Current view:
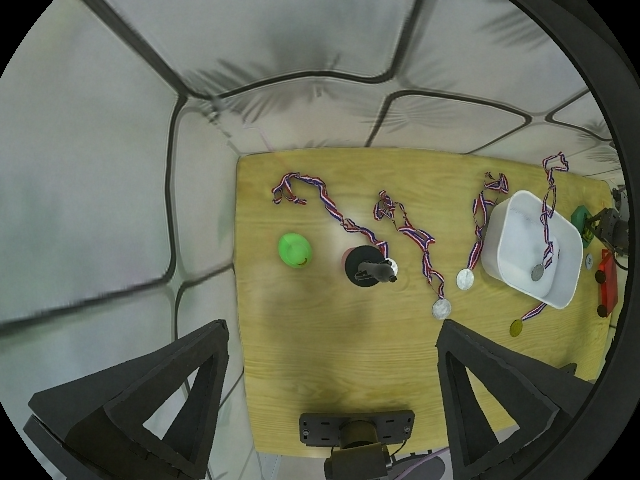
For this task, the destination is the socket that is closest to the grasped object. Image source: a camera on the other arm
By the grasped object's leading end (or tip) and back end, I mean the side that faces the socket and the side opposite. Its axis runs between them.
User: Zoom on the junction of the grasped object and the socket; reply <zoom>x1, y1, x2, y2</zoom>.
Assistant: <zoom>530, 170, 630, 270</zoom>
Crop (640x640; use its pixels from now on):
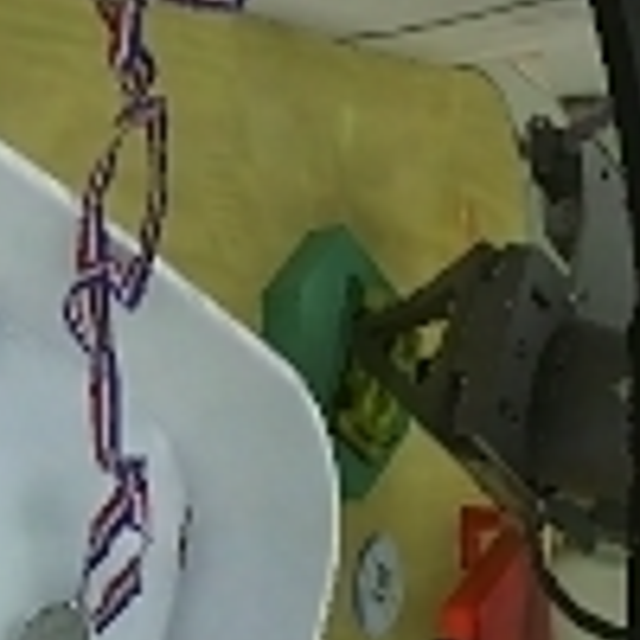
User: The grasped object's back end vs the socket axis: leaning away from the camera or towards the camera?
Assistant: towards
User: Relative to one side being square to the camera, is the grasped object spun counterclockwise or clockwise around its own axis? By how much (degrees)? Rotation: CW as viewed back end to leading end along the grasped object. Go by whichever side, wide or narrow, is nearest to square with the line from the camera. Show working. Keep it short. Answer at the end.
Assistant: Across its leading end, its midline runs from (347, 450) to (380, 305)
Square to the camera, that would run from (363, 456) to (364, 297)
So it's rolled about 24° clockwise
Final answer: 24° clockwise
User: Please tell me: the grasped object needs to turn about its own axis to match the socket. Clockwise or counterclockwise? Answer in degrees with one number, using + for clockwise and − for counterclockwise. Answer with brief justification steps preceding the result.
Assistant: Across its leading end, its midline runs from (347, 450) to (380, 305)
Matched to the socket, that would run from (343, 446) to (383, 308)
So it's rolled about 6° counterclockwise
Final answer: 6
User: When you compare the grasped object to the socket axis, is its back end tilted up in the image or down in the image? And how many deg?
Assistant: 5° down
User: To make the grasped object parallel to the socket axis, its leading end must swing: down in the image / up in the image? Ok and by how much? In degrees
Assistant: 5° down
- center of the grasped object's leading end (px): (364, 376)
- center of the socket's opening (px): (358, 361)
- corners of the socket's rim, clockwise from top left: (349, 265), (389, 318), (364, 458), (323, 408)
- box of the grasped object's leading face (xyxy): [324, 284, 401, 468]
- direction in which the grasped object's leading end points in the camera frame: [0.18, -0.05, 0.98]
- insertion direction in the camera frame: [0.05, 0.04, 1.00]
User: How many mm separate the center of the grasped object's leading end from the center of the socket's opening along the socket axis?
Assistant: Hard to tell from this far: about 0 to 34 mm. A closer look would settle it.
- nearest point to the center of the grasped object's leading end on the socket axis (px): (366, 360)
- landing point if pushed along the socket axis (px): (356, 377)
